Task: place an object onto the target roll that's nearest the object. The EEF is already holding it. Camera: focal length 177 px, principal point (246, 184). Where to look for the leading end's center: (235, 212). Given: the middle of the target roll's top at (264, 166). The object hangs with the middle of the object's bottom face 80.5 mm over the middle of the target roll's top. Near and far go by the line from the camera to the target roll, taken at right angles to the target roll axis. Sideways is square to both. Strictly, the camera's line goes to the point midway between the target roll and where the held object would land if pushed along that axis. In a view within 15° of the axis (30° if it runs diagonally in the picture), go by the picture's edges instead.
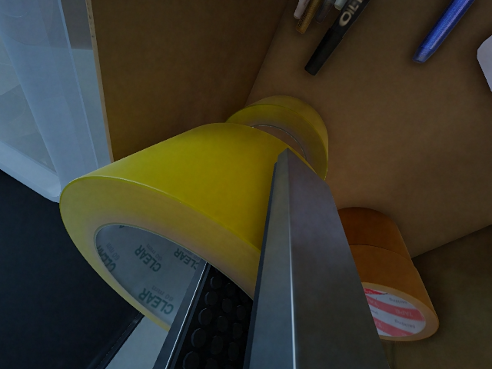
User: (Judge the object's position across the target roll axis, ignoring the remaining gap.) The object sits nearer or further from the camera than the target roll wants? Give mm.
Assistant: Nearer, 5.3 mm.
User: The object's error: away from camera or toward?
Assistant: Toward the camera.
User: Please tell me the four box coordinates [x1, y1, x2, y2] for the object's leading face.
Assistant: [163, 122, 331, 270]
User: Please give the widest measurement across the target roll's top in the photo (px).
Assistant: 117 px
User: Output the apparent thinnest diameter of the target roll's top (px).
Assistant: 103 px
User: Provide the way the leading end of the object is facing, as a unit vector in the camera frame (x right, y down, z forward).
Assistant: [0.35, -0.50, 0.79]
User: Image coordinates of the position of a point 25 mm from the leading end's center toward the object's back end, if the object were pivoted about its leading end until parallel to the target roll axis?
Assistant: (217, 239)
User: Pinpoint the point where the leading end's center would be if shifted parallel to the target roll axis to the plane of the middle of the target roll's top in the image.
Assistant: (267, 162)
